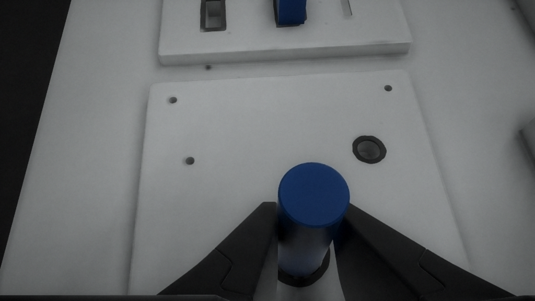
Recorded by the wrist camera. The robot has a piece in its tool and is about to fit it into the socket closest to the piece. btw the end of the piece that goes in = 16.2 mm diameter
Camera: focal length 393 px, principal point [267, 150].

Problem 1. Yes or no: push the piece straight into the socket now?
Yes. It's lined up and straight, so slide it straight in.
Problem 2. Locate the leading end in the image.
[298, 252]
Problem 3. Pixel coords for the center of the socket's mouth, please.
[297, 252]
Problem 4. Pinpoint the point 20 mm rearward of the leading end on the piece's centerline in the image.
[303, 233]
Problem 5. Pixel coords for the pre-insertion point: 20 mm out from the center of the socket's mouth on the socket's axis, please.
[301, 234]
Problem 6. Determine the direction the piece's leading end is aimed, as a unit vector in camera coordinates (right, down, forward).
[0.00, 0.49, 0.87]
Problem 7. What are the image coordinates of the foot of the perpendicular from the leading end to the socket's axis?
[297, 252]
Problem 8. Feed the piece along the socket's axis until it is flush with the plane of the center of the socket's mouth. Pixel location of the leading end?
[298, 252]
